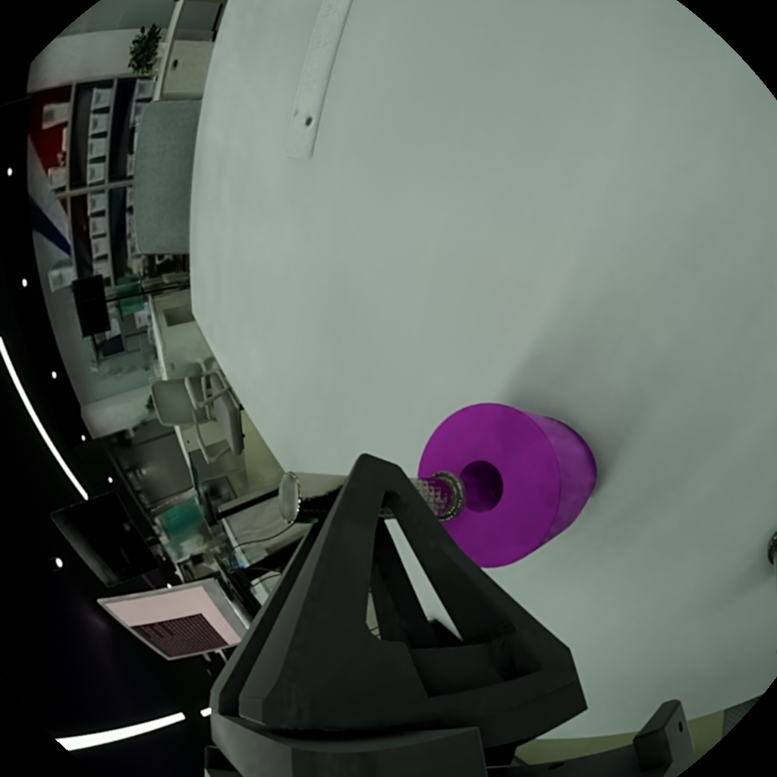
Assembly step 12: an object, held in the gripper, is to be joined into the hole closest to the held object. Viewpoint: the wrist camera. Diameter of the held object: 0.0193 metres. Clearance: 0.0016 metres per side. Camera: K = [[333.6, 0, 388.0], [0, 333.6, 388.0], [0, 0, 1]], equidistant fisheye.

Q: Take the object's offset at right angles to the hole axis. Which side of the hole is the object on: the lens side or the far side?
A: the far side

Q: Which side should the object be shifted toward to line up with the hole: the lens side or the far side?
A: the lens side

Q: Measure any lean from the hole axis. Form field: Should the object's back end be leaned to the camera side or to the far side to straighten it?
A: The back end should be leaned 3° to the camera side.

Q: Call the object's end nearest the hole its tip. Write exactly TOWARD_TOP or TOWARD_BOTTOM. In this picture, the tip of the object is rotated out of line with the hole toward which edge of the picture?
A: TOWARD_BOTTOM

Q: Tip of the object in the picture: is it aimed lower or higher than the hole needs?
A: lower

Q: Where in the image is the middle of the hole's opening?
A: (479, 486)

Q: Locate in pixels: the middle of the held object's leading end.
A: (446, 496)

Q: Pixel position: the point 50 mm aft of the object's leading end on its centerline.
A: (334, 498)

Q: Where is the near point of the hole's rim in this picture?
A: (503, 482)

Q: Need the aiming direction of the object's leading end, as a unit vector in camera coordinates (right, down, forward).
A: [0.76, 0.19, 0.62]

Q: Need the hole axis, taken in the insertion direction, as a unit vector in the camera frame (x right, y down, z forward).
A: [0.72, 0.17, 0.67]

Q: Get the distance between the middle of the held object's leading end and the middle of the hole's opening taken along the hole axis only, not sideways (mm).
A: 17.6 mm

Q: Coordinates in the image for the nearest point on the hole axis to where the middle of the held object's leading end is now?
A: (455, 489)

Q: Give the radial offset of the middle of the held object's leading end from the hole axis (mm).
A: 4.9 mm
